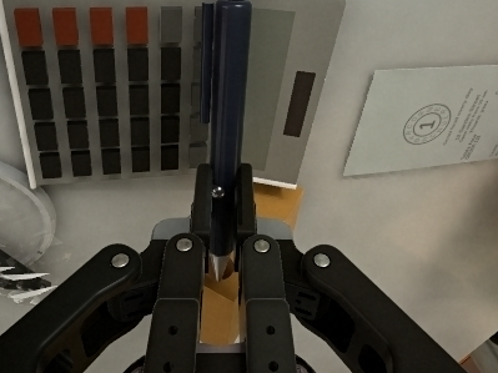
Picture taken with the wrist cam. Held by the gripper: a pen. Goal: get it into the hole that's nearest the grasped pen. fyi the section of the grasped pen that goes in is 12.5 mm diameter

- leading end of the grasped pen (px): (218, 280)
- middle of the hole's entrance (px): (218, 266)
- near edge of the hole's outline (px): (217, 280)
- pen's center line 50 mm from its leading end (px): (223, 190)
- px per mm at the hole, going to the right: 2.1
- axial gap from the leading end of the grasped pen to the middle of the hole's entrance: 1.0 mm
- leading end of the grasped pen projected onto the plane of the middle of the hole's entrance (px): (218, 281)
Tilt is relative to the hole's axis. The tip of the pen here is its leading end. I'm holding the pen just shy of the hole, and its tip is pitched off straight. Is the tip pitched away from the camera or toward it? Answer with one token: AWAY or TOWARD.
TOWARD
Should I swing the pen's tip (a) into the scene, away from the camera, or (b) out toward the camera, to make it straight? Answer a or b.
a
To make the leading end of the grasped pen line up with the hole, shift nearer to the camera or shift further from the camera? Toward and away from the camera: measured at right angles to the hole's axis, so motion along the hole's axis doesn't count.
further
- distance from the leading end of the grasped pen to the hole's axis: 7.9 mm
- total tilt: 11°
